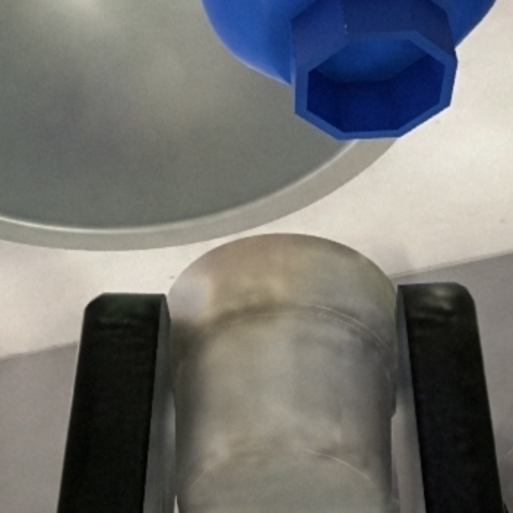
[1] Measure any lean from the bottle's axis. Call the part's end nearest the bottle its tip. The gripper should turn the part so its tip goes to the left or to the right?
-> So the tip goes to the left.

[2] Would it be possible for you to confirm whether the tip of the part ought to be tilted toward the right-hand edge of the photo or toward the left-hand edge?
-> It ought to be tilted toward the left-hand edge.

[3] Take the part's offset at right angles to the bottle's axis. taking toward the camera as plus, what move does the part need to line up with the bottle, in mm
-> +4.2 mm

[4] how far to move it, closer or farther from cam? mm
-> closer, 4.2 mm

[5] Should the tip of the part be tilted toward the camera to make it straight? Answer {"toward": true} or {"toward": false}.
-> {"toward": true}

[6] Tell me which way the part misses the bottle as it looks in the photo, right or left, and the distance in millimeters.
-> Left, 13.5 millimeters

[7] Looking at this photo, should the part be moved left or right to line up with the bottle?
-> It should be moved right.

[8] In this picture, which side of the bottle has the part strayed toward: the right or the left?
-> It has strayed toward the left.
